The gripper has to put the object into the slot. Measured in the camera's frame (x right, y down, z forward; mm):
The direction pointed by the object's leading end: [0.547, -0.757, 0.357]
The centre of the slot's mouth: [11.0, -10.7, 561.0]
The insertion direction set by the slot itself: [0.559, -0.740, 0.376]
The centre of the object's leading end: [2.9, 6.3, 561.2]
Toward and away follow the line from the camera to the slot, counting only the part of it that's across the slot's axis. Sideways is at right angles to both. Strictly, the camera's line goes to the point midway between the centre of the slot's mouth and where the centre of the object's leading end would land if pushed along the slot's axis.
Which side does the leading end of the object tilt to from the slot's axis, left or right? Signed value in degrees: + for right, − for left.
-1

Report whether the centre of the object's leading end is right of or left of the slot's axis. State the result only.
Right

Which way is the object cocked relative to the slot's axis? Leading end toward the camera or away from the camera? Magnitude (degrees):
Toward, 1°

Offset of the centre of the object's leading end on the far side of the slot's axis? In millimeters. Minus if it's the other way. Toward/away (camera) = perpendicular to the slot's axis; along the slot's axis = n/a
7
